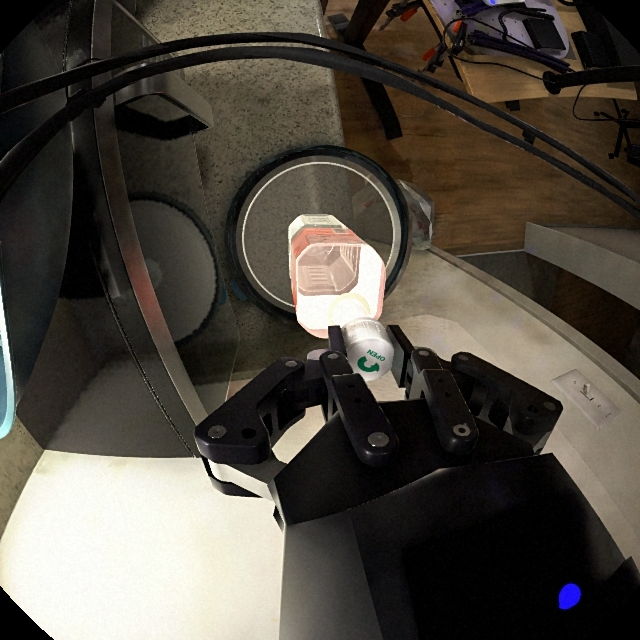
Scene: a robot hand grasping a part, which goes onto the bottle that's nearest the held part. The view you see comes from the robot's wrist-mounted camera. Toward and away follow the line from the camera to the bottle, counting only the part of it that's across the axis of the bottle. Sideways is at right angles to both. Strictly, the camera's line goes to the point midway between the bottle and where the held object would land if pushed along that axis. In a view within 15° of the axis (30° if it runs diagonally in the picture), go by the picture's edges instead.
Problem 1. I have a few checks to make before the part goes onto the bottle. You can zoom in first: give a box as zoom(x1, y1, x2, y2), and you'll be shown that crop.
zoom(300, 270, 400, 370)
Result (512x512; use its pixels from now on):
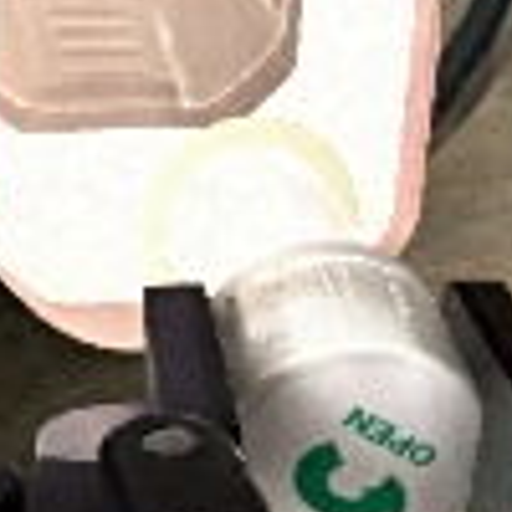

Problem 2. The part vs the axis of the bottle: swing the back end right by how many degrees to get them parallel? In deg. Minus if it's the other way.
+4

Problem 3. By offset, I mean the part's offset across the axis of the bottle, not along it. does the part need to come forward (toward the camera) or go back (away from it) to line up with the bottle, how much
back, 3 mm
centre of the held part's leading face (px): [313, 354]
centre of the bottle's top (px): [285, 294]
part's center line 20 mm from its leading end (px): [341, 449]
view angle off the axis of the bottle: 32°
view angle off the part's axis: 32°
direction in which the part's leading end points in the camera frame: [-0.03, -0.45, 0.89]
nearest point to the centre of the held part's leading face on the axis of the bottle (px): [322, 373]
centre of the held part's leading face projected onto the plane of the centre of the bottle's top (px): [277, 275]
